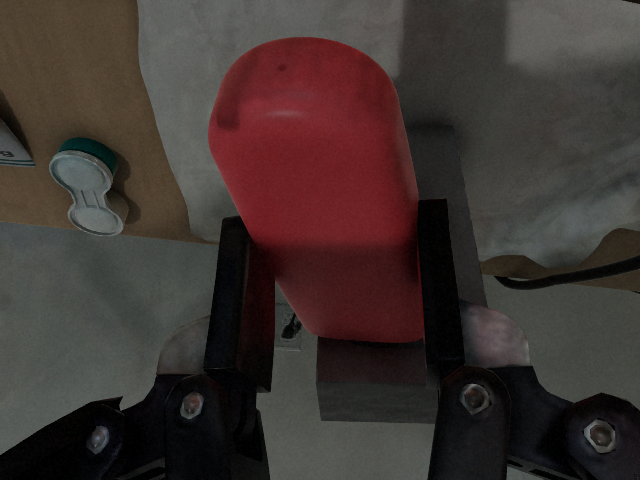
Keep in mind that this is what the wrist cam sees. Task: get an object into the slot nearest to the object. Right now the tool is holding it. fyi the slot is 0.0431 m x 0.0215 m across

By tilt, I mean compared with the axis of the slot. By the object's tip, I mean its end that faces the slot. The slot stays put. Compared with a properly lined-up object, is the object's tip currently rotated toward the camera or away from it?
The tip is rotated 8° away from the camera.
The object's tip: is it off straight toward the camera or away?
Away, by 8°.
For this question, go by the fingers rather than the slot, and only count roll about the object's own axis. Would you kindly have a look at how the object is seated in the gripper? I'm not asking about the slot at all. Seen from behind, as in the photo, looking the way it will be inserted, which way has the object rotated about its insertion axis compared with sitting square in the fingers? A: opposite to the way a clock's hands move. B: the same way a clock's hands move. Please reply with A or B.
B
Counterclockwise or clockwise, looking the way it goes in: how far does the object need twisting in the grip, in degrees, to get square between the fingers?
counterclockwise, 7 degrees
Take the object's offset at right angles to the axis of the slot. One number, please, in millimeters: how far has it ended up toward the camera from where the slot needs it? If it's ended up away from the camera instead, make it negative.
+3.3 mm
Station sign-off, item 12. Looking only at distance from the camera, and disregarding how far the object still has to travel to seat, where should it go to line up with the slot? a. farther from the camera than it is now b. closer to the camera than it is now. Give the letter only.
a
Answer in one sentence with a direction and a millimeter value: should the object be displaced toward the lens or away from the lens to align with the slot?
It should be displaced 3.3 mm away from the lens.
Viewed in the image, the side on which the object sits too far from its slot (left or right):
Left
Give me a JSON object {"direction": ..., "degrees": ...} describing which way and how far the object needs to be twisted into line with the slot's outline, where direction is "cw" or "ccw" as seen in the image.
{"direction": "ccw", "degrees": 7}
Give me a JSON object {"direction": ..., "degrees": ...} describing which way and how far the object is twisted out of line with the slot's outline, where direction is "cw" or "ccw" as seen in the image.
{"direction": "cw", "degrees": 7}
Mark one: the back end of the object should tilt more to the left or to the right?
right
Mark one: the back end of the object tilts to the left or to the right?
left
